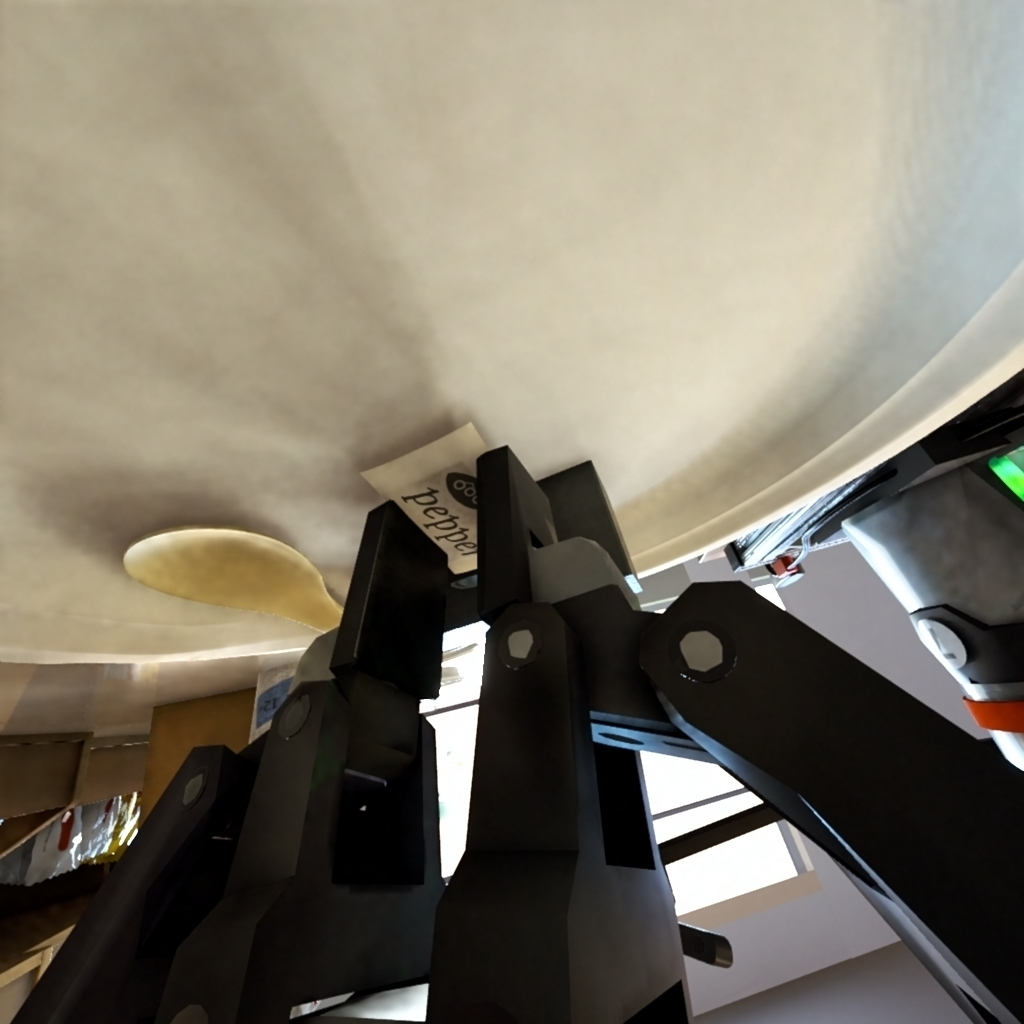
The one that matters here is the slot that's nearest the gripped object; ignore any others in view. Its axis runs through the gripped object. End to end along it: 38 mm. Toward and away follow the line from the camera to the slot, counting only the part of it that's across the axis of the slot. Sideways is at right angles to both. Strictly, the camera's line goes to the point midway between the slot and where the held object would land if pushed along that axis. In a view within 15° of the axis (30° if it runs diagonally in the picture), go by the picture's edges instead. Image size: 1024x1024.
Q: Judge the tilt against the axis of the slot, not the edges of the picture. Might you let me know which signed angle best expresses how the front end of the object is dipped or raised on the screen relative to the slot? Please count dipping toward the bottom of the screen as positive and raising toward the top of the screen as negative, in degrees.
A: +17°

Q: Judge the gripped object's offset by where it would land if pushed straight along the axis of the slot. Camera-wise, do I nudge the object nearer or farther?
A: farther

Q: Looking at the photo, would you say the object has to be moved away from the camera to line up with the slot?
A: Yes

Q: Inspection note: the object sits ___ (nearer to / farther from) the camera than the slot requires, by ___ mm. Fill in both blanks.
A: Nearer to, 3 mm

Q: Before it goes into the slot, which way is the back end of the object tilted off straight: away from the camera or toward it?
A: The back end is tilted 17° away from the camera.

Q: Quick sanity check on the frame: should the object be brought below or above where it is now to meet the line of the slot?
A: Below

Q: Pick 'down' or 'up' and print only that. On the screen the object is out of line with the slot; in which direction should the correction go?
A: down

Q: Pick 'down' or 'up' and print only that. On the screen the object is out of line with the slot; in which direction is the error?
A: up
